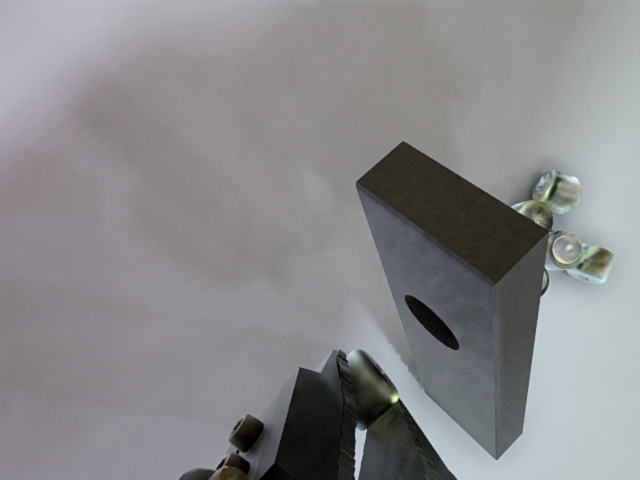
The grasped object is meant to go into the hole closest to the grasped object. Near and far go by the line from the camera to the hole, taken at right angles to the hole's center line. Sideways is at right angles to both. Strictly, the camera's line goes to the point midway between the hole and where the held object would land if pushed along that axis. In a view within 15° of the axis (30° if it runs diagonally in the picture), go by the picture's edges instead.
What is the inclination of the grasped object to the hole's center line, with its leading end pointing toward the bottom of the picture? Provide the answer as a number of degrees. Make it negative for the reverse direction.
4
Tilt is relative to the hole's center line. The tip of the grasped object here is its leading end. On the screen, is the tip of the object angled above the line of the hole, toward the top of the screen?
No
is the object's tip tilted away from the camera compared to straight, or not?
no
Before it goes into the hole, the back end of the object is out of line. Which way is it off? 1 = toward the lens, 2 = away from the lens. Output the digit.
2
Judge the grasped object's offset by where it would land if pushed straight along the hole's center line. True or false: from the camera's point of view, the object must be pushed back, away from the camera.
True
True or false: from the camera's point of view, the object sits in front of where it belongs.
True
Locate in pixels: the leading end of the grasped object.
[381, 370]
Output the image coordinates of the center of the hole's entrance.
[431, 322]
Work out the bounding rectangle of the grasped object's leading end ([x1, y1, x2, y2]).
[360, 344, 402, 396]
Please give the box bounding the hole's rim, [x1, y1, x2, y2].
[404, 294, 459, 350]
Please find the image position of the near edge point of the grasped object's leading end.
[379, 371]
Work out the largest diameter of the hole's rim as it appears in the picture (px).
76 px
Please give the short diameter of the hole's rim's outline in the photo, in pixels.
18 px
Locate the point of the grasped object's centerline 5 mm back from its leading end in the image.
[364, 384]
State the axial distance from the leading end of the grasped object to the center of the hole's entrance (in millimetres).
16.5 mm
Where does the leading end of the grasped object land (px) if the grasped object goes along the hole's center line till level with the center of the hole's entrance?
[433, 319]
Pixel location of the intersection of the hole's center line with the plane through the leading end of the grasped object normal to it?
[380, 371]
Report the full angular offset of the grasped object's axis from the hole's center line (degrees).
12°
